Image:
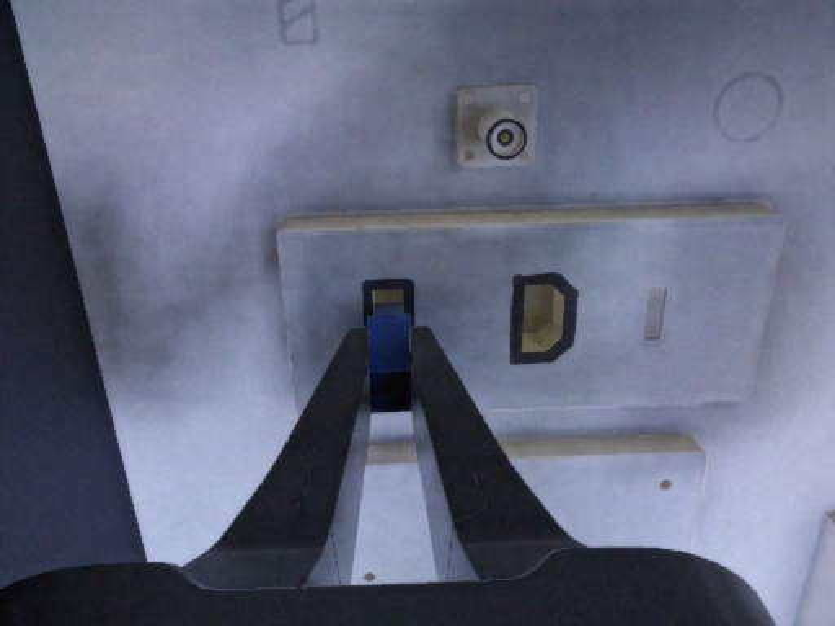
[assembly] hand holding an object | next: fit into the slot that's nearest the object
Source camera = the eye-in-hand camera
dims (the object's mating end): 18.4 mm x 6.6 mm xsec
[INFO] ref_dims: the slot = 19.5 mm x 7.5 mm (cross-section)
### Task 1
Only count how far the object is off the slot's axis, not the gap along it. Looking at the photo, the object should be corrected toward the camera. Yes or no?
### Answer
Yes
